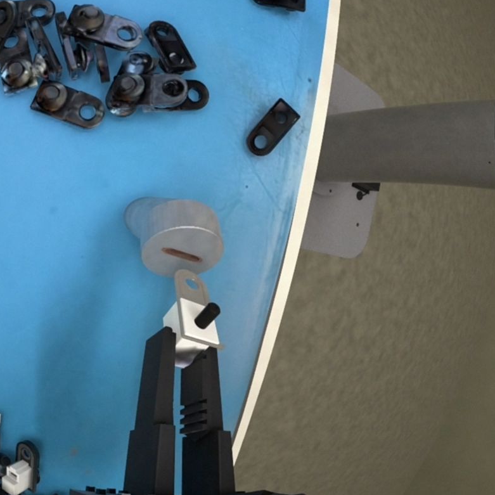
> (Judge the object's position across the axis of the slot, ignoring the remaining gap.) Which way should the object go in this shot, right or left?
It should go left.
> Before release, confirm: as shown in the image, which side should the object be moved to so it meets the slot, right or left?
Left
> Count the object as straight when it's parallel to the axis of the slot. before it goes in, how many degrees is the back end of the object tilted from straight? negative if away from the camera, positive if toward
+16°
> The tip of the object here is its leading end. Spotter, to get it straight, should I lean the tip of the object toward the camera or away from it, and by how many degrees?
Toward the camera, 16°
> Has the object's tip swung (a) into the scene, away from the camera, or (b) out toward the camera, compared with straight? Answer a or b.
a
